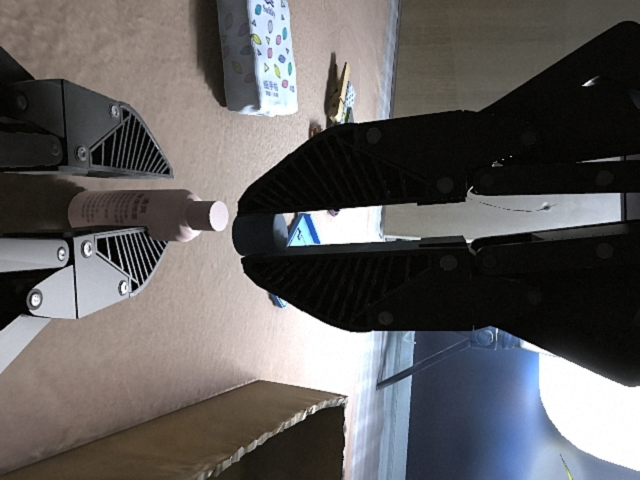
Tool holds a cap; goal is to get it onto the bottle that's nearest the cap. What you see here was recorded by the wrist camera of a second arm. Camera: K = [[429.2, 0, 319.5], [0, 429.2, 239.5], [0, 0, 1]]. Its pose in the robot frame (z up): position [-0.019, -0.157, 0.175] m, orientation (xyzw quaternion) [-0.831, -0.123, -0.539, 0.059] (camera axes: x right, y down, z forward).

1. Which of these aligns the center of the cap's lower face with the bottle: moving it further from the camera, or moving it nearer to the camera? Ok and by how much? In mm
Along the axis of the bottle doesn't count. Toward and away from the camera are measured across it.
6.3 mm further
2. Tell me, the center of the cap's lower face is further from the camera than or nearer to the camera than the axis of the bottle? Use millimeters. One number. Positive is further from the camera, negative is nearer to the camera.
-6.3
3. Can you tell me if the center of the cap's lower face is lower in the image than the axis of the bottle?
yes
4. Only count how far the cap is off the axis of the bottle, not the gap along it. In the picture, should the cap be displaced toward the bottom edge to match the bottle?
No
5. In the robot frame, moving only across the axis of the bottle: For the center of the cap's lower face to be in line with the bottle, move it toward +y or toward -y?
+y
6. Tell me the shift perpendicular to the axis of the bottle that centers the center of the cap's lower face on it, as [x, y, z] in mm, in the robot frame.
[4.2, 8.2, 0.0]
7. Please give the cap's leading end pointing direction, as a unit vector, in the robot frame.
[-0.11, -0.12, -0.99]
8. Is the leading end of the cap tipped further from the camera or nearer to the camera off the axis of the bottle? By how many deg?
8 deg nearer
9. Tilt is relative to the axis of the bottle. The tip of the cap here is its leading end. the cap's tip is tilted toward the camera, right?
yes
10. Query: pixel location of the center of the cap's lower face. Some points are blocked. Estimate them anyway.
(240, 234)
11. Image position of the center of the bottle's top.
(219, 216)
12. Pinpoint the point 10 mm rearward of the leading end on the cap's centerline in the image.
(267, 233)
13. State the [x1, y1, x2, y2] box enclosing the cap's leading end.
[230, 213, 250, 256]
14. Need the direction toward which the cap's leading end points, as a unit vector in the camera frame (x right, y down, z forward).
[-0.96, 0.05, 0.28]
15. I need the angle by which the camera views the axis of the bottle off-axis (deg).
52
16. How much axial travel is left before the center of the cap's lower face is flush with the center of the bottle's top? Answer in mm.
14.4 mm
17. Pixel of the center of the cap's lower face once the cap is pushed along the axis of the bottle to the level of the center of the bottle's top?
(208, 233)
